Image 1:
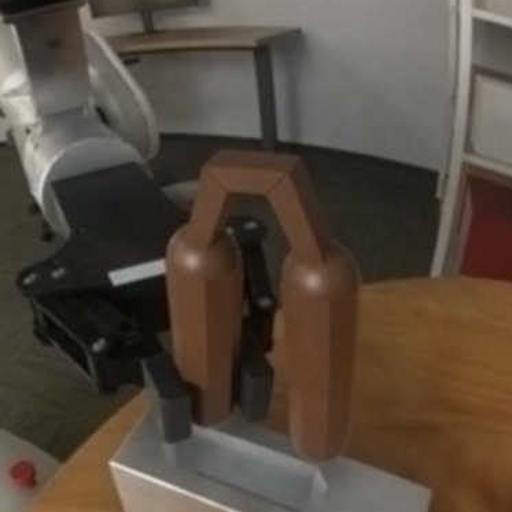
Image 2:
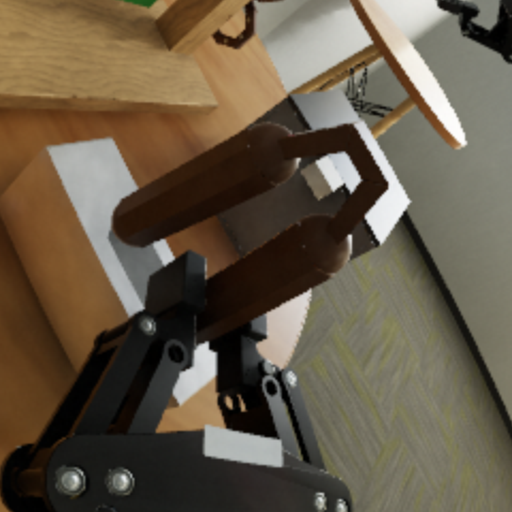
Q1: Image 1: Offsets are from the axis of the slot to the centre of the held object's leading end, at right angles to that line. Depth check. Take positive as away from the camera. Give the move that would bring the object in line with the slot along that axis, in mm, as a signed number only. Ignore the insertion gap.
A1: -6

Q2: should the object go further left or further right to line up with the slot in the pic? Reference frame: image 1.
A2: further left

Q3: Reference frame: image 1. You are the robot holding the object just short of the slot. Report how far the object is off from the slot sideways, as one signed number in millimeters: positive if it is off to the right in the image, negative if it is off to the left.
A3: +5 mm

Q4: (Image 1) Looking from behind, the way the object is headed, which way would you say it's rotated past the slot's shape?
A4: Counterclockwise.

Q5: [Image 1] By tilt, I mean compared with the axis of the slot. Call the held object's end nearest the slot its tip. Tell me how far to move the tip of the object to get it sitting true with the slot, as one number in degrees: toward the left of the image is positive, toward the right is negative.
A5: 2°

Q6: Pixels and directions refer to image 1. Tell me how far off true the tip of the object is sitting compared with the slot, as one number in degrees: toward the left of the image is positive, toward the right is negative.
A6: -2°

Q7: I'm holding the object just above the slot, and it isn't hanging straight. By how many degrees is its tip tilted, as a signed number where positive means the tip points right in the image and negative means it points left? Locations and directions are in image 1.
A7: 2°
